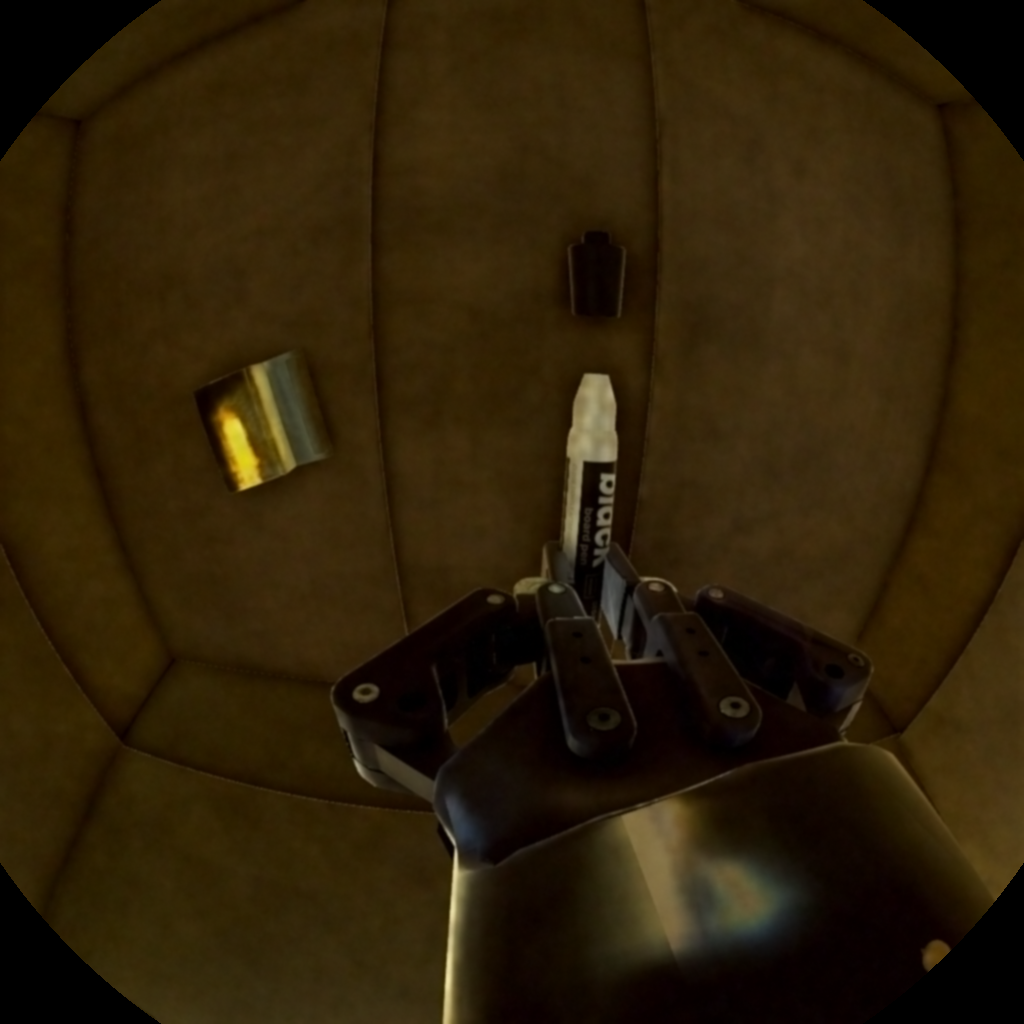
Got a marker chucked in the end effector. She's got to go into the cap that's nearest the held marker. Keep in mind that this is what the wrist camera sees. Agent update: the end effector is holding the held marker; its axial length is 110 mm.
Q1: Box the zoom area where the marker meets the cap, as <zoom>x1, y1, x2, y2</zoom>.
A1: <zoom>470, 240, 730, 500</zoom>
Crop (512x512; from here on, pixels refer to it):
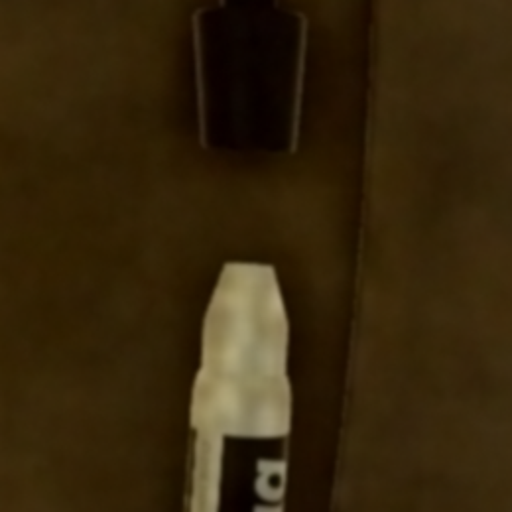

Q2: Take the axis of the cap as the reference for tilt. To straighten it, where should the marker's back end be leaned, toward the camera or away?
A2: It should be leaned away from the camera.

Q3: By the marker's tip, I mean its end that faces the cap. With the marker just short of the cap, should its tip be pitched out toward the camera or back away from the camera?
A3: Out toward the camera
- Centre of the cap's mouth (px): [248, 147]
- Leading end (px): [248, 265]
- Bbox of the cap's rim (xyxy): [203, 145, 292, 150]
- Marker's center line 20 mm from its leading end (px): [242, 379]
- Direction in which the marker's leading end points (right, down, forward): [0.03, -0.96, -0.29]
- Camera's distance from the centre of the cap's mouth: 14.4 cm
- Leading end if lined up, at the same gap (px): [244, 266]
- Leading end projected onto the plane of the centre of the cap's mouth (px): [252, 148]
